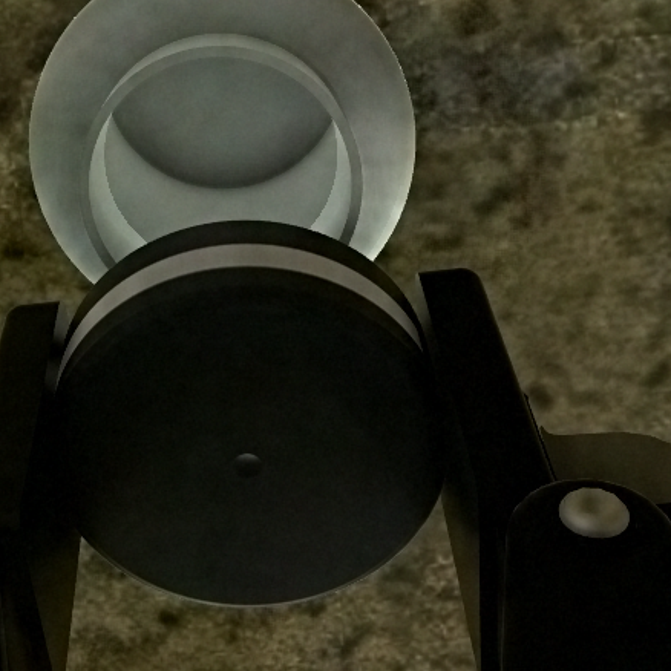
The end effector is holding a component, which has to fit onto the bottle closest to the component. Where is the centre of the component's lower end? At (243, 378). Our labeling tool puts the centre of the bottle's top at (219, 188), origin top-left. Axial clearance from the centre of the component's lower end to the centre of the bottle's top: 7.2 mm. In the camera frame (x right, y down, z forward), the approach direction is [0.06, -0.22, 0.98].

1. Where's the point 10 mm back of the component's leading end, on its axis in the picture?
(246, 436)
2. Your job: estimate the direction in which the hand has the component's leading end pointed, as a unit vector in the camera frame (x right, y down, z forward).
[0.04, -0.44, 0.90]
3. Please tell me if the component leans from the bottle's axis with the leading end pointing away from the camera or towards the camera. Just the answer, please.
Towards
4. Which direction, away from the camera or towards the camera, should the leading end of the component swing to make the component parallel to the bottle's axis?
Away
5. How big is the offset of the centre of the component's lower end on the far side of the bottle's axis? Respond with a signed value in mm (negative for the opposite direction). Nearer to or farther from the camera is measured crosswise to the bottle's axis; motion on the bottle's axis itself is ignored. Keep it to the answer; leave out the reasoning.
19.6
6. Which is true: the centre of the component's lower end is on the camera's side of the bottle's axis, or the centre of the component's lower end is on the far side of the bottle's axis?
Far side
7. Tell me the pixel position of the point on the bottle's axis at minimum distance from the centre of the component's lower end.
(218, 203)
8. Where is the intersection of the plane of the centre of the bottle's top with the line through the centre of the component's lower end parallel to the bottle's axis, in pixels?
(242, 354)
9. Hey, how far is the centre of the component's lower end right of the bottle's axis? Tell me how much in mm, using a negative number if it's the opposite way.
2.4
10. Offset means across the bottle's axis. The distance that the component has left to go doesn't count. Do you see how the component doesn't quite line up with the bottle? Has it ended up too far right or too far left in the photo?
It's ended up too far right.
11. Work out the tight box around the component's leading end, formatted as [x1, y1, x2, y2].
[62, 217, 428, 519]
